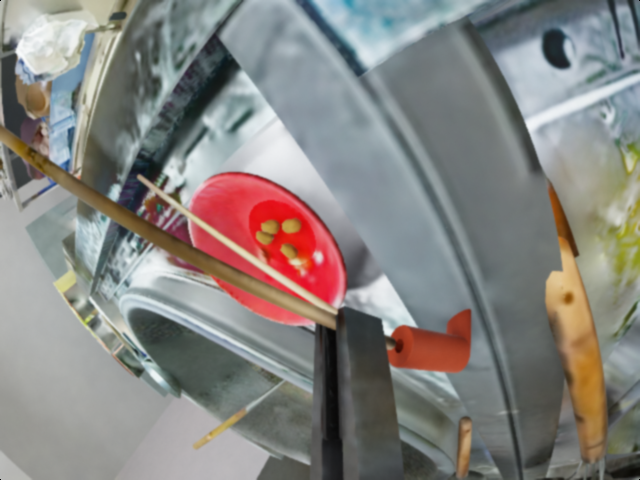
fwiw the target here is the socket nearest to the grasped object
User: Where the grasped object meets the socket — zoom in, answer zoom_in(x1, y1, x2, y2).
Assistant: zoom_in(350, 280, 450, 380)
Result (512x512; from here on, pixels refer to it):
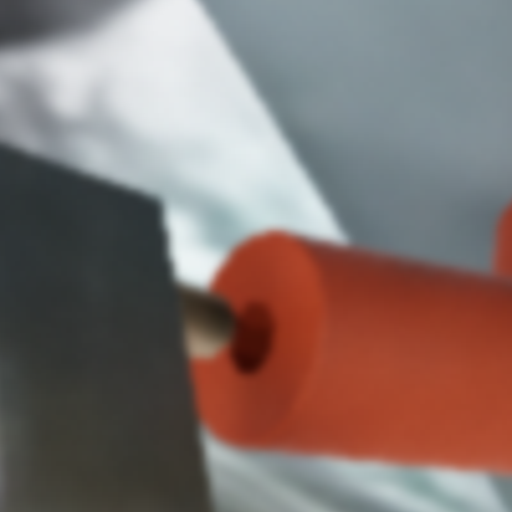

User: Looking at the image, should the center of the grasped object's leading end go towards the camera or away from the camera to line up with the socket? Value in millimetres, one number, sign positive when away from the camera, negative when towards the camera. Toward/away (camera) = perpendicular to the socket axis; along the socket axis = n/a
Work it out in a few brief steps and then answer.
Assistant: Leading end at (216, 329), socket at (251, 337)
Gap along the axis ≈ 2.4 mm
Pushed straight in, it lands at (236, 333)
Its miss has a component of 16.1 px away from the camera
Scale that way ≈ 5.61 px/mm
Offset = 16.1 / 5.61 = 2.9 mm
Answer: -2.9

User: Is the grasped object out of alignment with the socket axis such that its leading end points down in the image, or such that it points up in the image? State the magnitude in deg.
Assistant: 7 deg down
